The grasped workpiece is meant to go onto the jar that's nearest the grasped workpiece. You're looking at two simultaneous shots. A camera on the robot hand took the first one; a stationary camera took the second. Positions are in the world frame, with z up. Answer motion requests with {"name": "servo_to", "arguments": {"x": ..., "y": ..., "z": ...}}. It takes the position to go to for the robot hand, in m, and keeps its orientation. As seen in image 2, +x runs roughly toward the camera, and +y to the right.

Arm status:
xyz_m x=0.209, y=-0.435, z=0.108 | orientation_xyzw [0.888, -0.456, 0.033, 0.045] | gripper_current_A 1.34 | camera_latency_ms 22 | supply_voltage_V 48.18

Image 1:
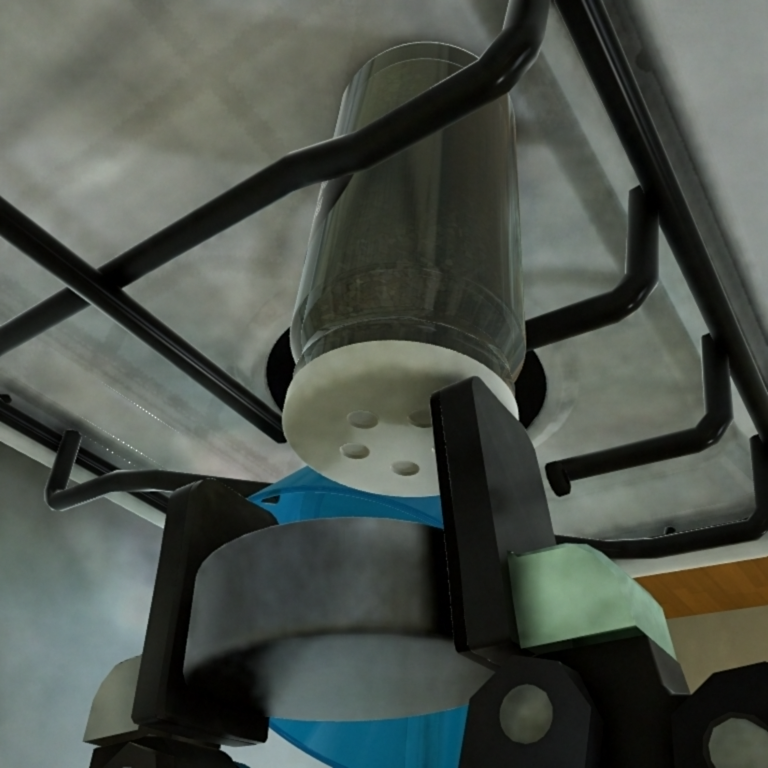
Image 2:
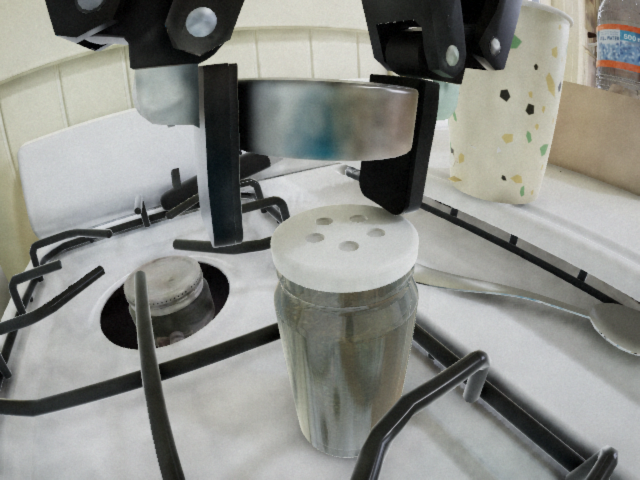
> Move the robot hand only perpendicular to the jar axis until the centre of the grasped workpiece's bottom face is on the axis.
{"name": "servo_to", "arguments": {"x": 0.209, "y": -0.430, "z": 0.108}}
